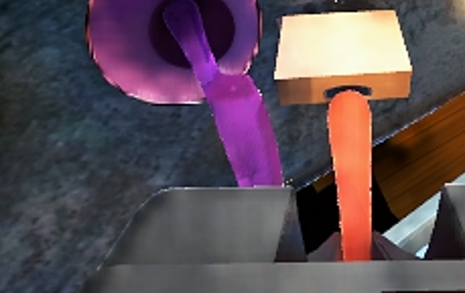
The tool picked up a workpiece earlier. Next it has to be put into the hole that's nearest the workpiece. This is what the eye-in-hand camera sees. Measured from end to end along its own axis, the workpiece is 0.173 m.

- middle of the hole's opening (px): (348, 91)
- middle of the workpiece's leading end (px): (348, 92)
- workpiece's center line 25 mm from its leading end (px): (351, 134)
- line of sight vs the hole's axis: 48°
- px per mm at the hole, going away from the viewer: 1.2
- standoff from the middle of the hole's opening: 1 mm
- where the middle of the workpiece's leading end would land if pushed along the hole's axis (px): (348, 91)
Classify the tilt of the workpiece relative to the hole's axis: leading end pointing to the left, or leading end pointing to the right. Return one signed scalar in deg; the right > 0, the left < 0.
0
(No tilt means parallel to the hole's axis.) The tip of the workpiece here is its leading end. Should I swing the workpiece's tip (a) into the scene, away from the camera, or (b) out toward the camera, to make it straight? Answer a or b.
a
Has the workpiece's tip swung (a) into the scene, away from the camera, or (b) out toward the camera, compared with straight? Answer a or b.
b
